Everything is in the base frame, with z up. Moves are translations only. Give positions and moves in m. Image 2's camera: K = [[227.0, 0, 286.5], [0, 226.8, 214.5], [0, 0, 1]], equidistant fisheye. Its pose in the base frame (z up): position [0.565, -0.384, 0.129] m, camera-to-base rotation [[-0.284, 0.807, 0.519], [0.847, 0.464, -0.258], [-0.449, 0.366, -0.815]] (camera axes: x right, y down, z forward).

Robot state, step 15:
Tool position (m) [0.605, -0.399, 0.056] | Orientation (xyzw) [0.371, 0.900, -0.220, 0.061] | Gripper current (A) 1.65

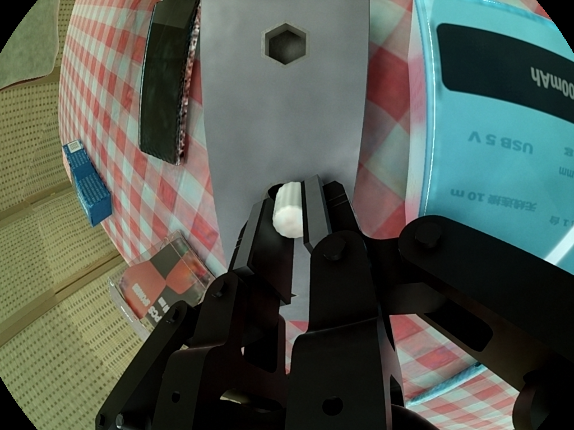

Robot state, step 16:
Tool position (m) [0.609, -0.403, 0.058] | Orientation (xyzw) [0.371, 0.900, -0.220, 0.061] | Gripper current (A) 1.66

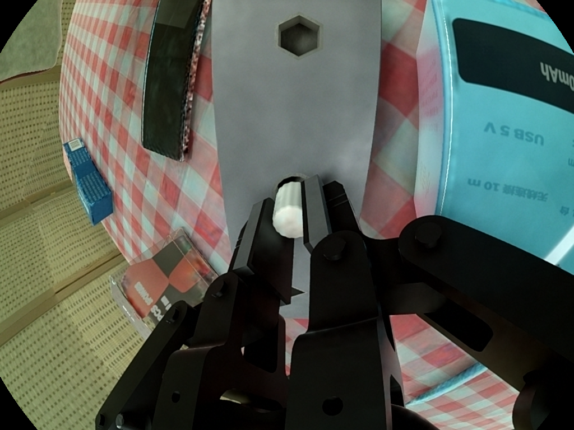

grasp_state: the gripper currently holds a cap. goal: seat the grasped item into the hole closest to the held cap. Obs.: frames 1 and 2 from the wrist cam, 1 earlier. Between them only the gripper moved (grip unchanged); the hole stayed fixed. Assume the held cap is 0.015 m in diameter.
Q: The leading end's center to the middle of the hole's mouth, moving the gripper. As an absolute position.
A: [0.609, -0.404, 0.056]
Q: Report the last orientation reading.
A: [0.371, 0.900, -0.220, 0.061]
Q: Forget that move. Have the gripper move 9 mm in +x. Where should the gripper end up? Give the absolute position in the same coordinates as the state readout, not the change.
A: [0.618, -0.403, 0.058]
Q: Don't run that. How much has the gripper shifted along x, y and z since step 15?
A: [0.004, -0.004, 0.002]
